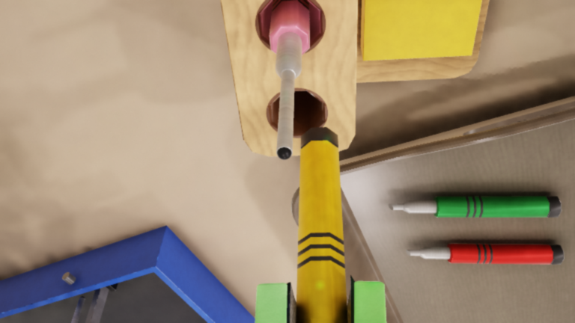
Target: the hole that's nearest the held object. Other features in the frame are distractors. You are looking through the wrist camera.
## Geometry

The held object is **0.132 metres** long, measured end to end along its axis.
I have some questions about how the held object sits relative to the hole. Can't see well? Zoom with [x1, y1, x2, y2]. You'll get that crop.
[230, 10, 450, 230]
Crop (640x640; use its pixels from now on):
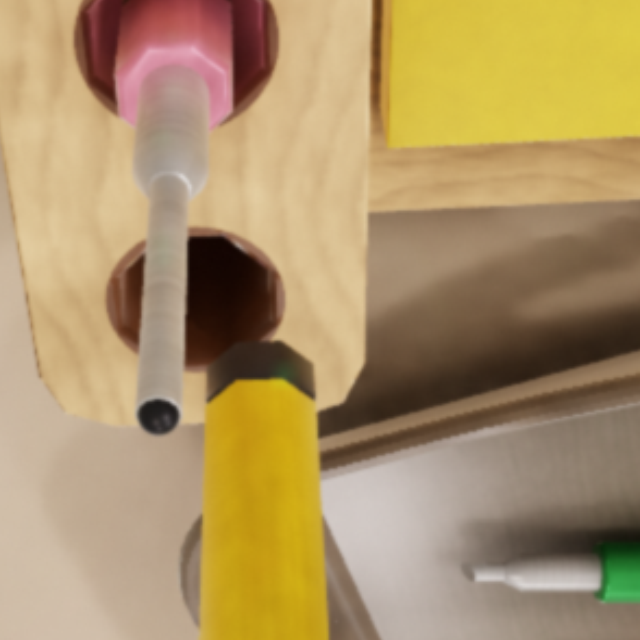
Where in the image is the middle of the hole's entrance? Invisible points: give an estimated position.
(195, 302)
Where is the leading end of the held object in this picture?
(260, 376)
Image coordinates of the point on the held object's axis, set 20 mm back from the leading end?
(262, 492)
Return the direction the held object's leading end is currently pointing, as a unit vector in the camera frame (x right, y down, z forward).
[0.04, -0.69, 0.73]
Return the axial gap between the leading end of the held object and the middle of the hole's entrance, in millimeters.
21
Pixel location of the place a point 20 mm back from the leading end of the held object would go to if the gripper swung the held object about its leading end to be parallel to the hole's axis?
(264, 487)
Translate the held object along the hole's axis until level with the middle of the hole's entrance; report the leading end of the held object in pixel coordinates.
(257, 277)
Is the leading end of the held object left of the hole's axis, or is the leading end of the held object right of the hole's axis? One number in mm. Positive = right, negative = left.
8
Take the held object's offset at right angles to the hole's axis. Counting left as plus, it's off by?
-8 mm
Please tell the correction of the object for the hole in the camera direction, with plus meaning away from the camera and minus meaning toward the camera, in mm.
+4 mm
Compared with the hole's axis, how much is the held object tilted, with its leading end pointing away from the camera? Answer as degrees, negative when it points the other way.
-2
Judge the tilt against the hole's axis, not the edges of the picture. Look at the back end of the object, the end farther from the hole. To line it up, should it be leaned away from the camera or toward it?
Toward it
